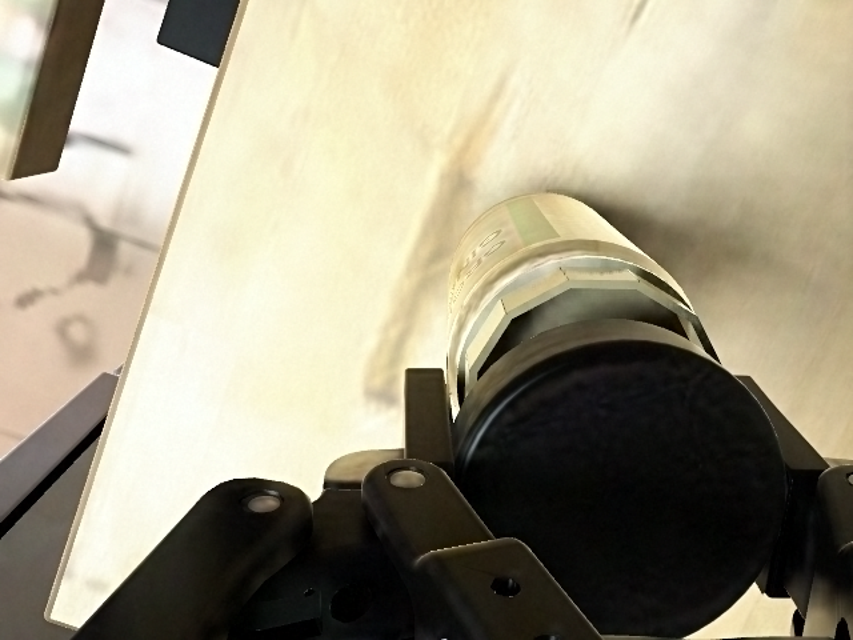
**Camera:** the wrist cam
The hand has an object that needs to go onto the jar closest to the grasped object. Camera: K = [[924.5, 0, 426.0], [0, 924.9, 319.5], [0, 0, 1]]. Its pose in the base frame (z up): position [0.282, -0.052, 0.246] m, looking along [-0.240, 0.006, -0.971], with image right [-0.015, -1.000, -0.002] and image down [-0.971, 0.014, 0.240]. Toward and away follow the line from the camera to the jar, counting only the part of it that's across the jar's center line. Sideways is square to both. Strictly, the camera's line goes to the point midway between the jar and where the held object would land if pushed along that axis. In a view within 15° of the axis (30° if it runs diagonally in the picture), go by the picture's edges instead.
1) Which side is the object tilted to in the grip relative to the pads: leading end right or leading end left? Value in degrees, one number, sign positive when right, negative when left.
0
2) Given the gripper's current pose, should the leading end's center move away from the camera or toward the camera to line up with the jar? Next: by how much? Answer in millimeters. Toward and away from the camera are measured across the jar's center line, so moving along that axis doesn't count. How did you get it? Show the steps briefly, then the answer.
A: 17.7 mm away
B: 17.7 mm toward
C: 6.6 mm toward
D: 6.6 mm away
Leading end at (598, 467), jar at (595, 406)
Gap along the axis ≈ 7.1 mm
Pushed straight on, it lands at (590, 449)
Its miss has a component of 37.9 px away from the camera
Scale that way ≈ 5.71 px/mm
Offset = 37.9 / 5.71 = 6.6 mm
Answer: C
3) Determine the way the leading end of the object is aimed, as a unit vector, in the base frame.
[-0.02, 0.03, -1.00]
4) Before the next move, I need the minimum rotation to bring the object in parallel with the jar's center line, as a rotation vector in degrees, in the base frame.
[-2, -1, 0]
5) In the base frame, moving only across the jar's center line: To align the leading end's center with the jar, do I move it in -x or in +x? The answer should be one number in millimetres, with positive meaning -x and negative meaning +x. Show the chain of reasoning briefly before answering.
Move right ≈ 3.8 mm, along [0.44, -0.90, 0.00]
Move away from the camera ≈ -6.6 mm, along [-0.90, -0.44, 0.00]
x: 3.8 × 0.44 + -6.6 × -0.9 = 7.6 mm
Answer: -7.6
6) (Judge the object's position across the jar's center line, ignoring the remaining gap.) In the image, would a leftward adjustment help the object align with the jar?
No
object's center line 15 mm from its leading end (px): (620, 506)
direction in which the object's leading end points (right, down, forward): [-0.03, -0.22, 0.97]
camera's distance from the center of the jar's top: 15.4 cm
